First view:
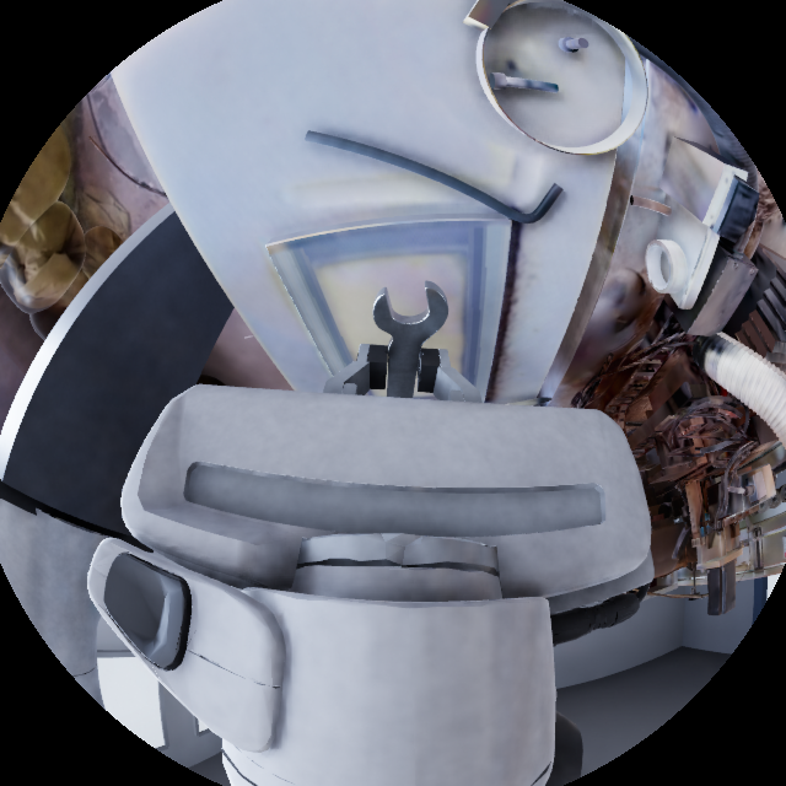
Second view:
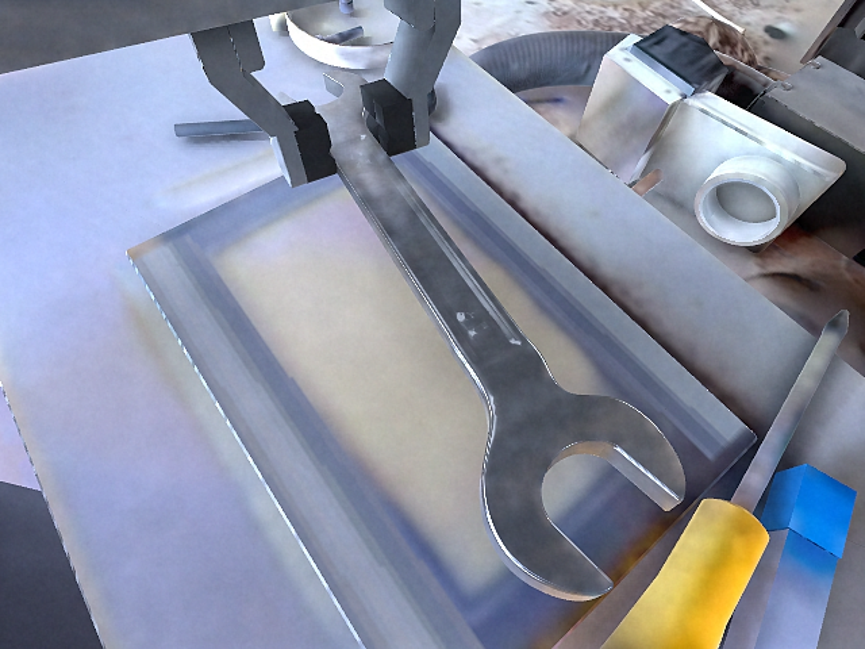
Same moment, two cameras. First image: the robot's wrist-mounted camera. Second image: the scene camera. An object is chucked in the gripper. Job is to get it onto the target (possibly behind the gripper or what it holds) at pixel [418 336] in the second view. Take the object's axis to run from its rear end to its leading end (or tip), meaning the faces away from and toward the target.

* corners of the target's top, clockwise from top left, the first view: [263, 245], [513, 217], [483, 407], [350, 409]
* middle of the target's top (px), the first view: [403, 345]
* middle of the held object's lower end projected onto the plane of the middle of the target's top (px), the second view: [412, 335]
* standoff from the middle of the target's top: 51 mm
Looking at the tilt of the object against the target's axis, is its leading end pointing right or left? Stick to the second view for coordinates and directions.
right
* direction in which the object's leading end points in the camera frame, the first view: [0.05, -0.77, 0.64]
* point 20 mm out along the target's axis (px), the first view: [402, 366]
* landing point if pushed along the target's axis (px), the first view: [401, 343]
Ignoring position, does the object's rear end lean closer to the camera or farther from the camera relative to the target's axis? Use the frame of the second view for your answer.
farther
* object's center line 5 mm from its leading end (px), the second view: [410, 237]
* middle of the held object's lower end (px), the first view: [397, 403]
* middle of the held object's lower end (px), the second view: [411, 250]
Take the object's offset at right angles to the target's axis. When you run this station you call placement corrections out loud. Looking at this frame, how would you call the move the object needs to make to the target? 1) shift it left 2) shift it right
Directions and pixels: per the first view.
2
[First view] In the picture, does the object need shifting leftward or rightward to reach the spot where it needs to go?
It needs shifting rightward.
